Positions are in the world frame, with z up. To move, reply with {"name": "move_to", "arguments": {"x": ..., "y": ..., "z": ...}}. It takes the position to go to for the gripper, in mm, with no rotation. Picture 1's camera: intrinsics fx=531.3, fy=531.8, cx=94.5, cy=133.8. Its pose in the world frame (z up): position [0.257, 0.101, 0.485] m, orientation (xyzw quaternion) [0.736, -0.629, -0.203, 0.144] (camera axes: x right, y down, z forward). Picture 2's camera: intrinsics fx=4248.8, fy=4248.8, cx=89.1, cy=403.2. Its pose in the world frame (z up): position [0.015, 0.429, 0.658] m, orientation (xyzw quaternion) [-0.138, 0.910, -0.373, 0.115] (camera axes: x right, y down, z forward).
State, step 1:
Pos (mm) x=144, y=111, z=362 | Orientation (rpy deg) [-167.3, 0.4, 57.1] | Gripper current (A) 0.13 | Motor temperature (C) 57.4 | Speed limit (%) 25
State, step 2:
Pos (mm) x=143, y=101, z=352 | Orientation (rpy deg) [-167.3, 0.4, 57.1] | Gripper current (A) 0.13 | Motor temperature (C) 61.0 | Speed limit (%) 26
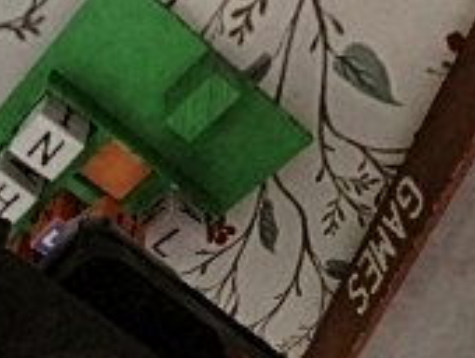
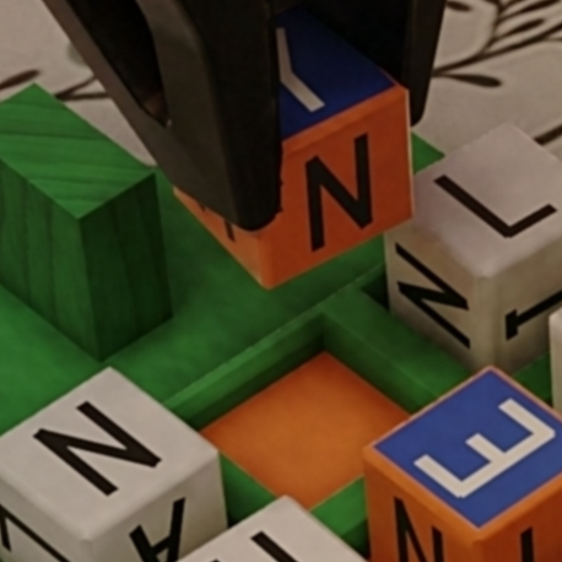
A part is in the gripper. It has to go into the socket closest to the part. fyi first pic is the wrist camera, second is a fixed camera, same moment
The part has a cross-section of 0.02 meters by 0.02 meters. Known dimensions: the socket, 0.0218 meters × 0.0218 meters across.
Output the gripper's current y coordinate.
101
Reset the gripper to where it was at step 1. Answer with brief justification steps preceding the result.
Now at x=143, y=101, z=352
Move by x=1, y=10, z=10
x: 143 + 1 = 144
y: 101 + 10 = 111
z: 352 + 10 = 362
Answer: {"name": "move_to", "arguments": {"x": 144, "y": 111, "z": 362}}
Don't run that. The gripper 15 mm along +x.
{"name": "move_to", "arguments": {"x": 158, "y": 101, "z": 352}}
